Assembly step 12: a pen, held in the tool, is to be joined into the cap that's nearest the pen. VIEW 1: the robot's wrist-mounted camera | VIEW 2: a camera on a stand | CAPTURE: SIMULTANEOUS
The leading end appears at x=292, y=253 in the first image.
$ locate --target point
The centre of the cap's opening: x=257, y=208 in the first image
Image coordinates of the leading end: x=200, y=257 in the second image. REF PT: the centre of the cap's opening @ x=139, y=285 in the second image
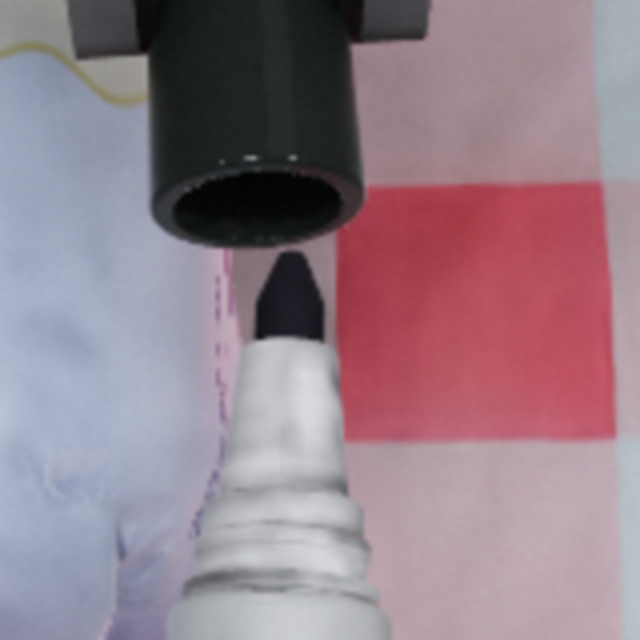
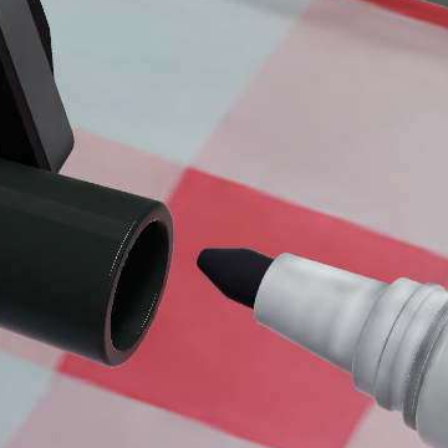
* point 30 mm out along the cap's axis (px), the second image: x=434, y=378
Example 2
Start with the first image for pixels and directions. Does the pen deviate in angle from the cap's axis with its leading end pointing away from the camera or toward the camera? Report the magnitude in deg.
toward, 2 deg
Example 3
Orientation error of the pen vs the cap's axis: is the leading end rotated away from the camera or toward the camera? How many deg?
toward, 2 deg
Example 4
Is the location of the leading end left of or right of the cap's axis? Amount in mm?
right, 2.3 mm
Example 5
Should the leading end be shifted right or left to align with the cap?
left
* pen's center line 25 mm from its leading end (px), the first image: x=281, y=589
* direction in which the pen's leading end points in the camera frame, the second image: [-0.87, -0.36, 0.34]
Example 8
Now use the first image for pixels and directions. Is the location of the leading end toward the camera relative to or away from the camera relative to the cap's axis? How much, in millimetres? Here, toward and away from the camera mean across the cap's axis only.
toward, 4.1 mm
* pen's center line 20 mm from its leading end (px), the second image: x=389, y=337
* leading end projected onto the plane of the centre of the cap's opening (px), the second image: x=146, y=240
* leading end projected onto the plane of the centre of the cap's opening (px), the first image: x=287, y=183
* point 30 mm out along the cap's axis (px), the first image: x=280, y=594
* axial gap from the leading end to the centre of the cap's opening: 5.5 mm
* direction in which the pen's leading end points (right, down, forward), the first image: [0.05, -0.97, 0.22]
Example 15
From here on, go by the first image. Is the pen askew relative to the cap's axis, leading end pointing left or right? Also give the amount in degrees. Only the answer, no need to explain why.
right, 5 deg
